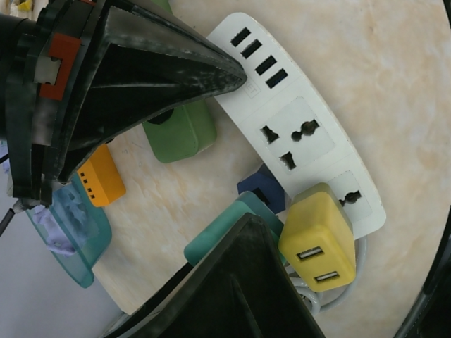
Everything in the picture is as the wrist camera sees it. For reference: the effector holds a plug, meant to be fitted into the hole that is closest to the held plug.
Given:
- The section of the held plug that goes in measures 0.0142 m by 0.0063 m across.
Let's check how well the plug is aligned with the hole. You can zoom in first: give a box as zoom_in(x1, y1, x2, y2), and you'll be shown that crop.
zoom_in(220, 170, 320, 270)
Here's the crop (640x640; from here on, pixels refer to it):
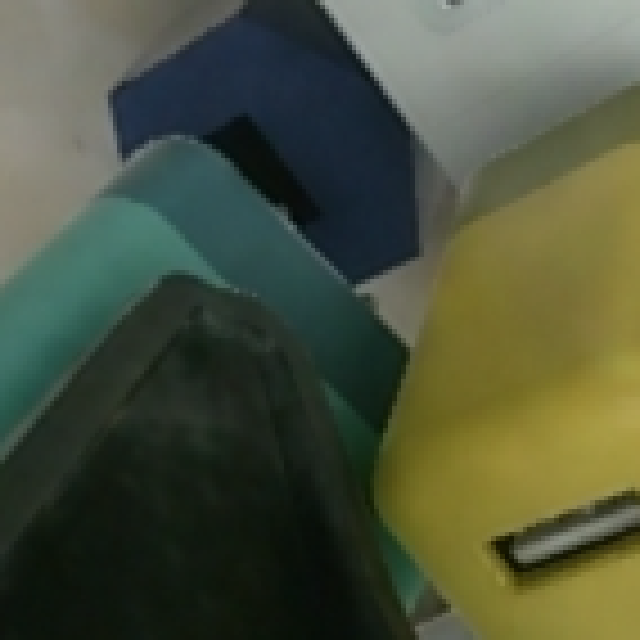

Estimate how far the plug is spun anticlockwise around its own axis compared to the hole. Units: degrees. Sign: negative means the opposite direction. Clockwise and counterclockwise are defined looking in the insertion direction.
12

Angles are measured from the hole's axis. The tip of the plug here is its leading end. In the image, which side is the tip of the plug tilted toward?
Right

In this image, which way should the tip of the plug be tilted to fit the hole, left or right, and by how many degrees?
Left, 5 degrees

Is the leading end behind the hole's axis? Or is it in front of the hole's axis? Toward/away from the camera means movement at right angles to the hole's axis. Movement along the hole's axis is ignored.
In front

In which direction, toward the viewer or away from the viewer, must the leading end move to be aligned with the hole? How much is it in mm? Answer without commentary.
Away, 3.5 mm

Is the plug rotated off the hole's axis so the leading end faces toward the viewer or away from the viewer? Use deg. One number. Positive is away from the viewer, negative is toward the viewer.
1

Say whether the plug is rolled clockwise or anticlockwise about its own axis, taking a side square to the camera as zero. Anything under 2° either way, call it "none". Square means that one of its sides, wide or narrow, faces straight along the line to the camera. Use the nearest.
Clockwise
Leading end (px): x=317, y=260
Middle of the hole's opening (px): x=261, y=177
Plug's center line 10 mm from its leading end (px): x=283, y=311
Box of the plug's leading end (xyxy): [253, 196, 383, 322]
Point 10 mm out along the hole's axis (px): x=235, y=224
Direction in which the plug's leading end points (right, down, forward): [0.49, -0.33, 0.81]
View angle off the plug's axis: 36°
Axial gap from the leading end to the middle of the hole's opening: 13.8 mm
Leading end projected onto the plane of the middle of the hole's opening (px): x=349, y=192
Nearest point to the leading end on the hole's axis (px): x=224, y=243
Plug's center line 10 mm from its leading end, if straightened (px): x=291, y=316
